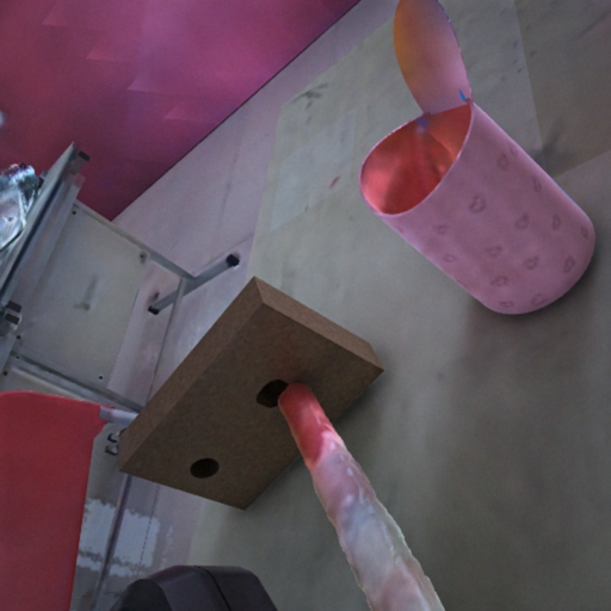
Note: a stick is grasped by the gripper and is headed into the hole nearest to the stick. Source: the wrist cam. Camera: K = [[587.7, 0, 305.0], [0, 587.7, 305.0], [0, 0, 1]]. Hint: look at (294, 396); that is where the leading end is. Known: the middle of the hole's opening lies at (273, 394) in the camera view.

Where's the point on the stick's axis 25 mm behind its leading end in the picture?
(307, 420)

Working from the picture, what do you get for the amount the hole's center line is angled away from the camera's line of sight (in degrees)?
44°

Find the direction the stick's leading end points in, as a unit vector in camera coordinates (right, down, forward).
[-0.27, -0.35, 0.90]

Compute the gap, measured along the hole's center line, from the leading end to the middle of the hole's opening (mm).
3.6 mm

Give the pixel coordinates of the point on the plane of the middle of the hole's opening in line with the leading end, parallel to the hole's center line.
(293, 392)

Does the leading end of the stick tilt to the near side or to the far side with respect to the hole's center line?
Far side

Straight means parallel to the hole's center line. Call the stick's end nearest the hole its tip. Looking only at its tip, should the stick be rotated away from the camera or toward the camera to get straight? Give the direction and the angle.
Toward the camera, 12°

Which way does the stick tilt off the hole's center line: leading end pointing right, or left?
Left

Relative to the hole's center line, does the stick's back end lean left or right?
Right

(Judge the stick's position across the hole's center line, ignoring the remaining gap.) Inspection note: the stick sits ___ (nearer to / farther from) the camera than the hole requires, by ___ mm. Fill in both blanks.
Farther from, 3.2 mm

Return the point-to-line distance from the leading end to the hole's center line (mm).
11.0 mm

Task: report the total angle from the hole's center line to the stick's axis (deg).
13°
